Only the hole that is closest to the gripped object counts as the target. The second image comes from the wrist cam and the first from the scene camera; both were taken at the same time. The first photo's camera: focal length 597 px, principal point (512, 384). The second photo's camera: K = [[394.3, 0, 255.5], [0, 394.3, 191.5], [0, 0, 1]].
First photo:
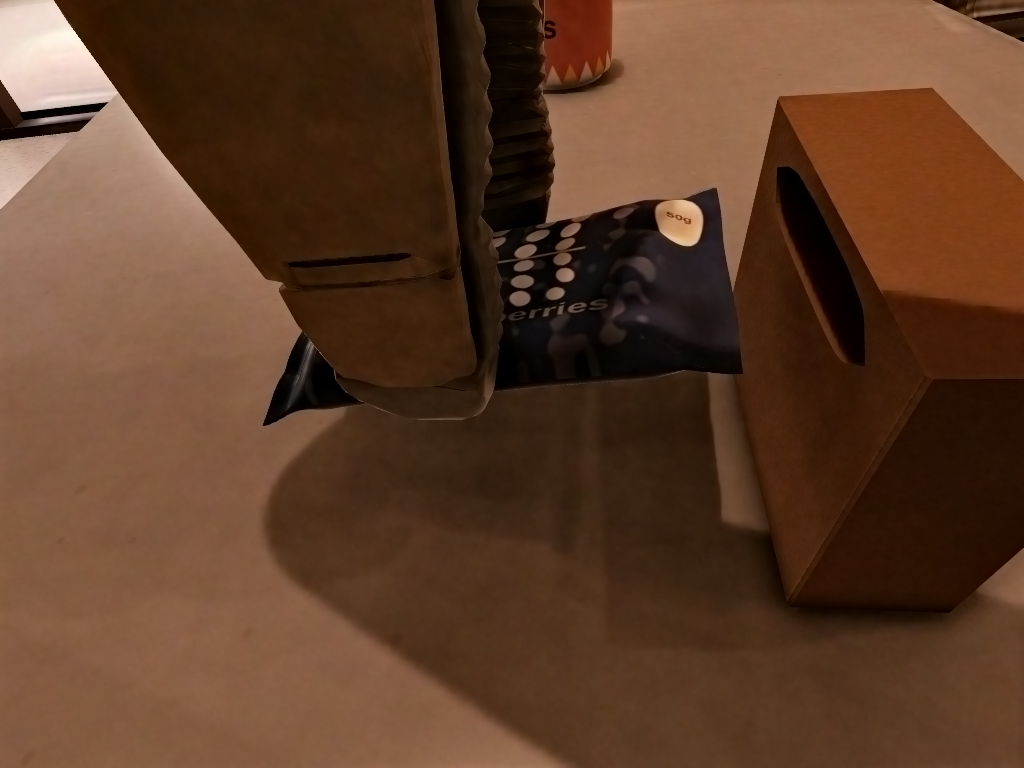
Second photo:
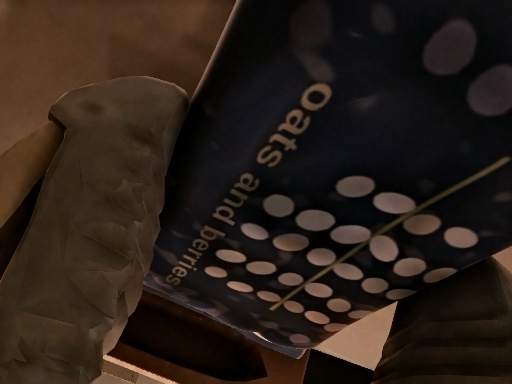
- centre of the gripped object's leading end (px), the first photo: (730, 265)
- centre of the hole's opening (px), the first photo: (812, 251)
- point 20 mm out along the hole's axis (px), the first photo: (714, 254)
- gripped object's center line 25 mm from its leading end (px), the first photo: (619, 281)
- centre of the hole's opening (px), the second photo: (176, 335)
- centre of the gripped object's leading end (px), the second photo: (203, 316)
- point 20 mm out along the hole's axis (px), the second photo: (186, 328)
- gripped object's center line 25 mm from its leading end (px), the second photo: (237, 286)
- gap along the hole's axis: 15.0 mm
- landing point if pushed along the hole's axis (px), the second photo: (194, 322)
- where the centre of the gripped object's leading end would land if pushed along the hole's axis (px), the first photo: (800, 263)
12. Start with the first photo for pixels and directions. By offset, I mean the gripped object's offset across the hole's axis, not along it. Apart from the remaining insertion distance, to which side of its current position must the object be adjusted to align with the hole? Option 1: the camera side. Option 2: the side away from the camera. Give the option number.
1
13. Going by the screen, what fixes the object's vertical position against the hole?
Bring it higher
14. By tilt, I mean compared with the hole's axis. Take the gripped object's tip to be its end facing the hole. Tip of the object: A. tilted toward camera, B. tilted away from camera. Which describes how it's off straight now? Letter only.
A
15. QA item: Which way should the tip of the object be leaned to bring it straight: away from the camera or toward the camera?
The tip should be leaned 11.3° away from the camera.
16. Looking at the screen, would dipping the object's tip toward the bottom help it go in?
Yes
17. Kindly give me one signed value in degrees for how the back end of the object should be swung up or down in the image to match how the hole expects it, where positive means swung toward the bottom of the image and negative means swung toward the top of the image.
-7.3°
